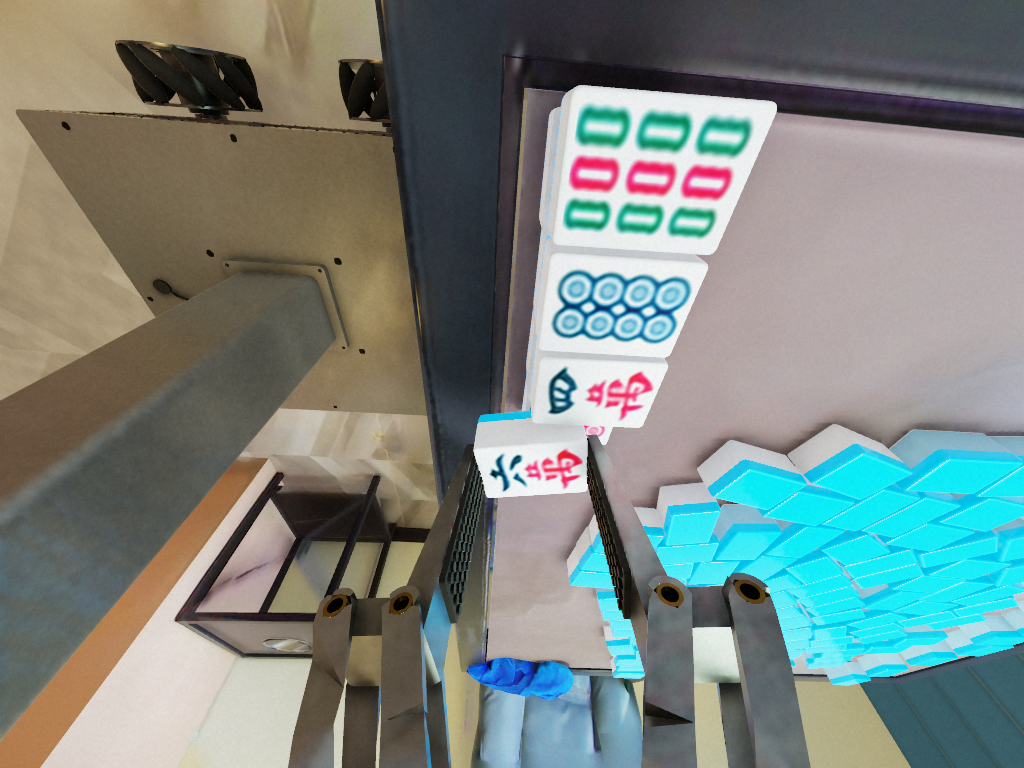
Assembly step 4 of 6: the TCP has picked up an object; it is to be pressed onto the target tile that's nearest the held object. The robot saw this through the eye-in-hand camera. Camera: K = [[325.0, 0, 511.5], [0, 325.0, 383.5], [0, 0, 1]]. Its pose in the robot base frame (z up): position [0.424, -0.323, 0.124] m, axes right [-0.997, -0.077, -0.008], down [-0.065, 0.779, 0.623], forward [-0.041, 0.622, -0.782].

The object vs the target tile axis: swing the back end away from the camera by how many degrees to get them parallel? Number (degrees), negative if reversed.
3.7
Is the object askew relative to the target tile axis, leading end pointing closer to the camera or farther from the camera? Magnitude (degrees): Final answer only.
3.7° farther
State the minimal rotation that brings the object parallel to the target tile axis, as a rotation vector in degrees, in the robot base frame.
[-4, -1, 0]
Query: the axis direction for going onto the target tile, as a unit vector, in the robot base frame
[0.00, 0.00, -1.00]
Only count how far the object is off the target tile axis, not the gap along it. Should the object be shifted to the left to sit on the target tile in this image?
No
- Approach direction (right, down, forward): [0.01, -0.62, 0.78]
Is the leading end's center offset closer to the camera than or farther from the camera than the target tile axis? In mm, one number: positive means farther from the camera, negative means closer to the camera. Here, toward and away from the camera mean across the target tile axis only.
-4
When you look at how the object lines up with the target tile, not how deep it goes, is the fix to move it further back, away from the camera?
Yes
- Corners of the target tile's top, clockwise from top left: [527, 393], [624, 400], [606, 446], [520, 441]
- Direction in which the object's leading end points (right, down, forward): [0.02, -0.57, 0.82]
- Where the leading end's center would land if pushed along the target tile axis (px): [530, 421]
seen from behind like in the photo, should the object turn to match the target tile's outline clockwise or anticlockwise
clockwise
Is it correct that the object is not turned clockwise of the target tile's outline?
Yes
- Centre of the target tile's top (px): [569, 421]
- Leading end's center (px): [531, 434]
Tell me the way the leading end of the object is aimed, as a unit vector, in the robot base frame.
[-0.02, 0.06, -1.00]
